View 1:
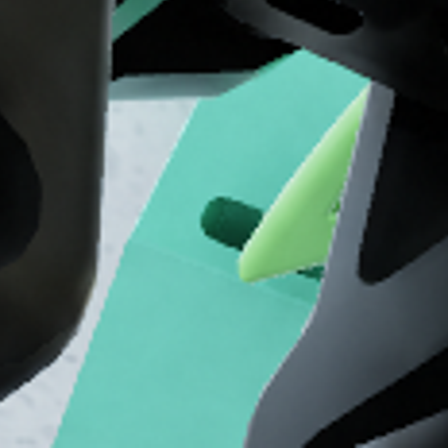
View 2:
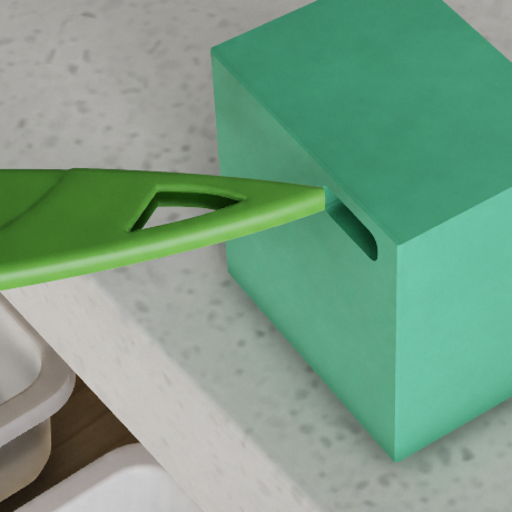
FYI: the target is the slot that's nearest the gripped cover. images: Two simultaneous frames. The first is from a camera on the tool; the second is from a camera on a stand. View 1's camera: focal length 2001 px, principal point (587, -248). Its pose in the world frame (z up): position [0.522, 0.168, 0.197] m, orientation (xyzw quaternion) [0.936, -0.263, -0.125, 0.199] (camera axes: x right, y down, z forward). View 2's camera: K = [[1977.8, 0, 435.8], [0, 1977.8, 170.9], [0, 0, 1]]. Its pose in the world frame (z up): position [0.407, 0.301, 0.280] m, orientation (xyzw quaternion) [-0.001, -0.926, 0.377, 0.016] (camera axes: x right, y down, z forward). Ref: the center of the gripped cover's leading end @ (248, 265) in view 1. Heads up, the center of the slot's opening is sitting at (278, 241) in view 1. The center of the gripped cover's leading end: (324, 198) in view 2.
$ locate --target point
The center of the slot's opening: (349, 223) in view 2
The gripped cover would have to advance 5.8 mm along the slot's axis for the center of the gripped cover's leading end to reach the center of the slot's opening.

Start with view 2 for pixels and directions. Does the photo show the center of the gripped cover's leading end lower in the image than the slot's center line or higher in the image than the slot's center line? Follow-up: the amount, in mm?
5.1 mm higher

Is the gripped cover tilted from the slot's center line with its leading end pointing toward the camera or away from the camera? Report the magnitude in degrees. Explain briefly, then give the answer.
If it were straight, the gripped cover would be seen about 68° from end-on
It's seen about 85° from end-on
Its back end leans 85 - 68 = 17° away from the camera, so its leading end points toward the camera
Final answer: 17 degrees toward

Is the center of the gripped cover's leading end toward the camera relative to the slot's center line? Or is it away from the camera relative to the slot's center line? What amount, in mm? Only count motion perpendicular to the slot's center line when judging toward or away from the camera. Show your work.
View 2: leading end at (324, 198), slot at (349, 223)
View 1: leading end at (248, 265), slot at (278, 241)
Let g be the gap along the axis, d the offset away from view 2's camera, and s the offset downward in view 2
s ≈ -5.1 mm
In view 2 it looks 1.7 mm out along the axis: 0.92 g + 0.38 d = 1.7
In view 1 it looks -1.6 mm across the axis (right is positive): 0.61 d - 0.79 s = -1.6
Solving: g = 5.7 mm, d = -9.2 mm
Final answer: 9.2 mm toward

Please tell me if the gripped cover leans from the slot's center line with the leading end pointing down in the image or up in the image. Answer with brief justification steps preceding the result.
Leading end at (324, 198)
30 mm back along its center line: (126, 213)
If it were straight, that would be at (154, 283)
The difference has a component of 77.0 px up in the image
At about 6.72 px/mm, that's 77.0 / 6.72 = 11.5 mm
Its back end leans asin(11.5 / 30) = 23° that way, so its leading end points down in the image
Final answer: down
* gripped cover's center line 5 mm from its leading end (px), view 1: (286, 241)
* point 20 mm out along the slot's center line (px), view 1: (341, 88)
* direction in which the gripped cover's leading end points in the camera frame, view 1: [-0.74, 0.53, 0.40]
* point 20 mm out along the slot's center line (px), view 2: (242, 277)
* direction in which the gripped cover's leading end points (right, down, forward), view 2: [0.99, -0.07, 0.15]
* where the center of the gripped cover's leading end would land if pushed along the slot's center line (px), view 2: (355, 183)
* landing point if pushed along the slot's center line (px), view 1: (231, 309)
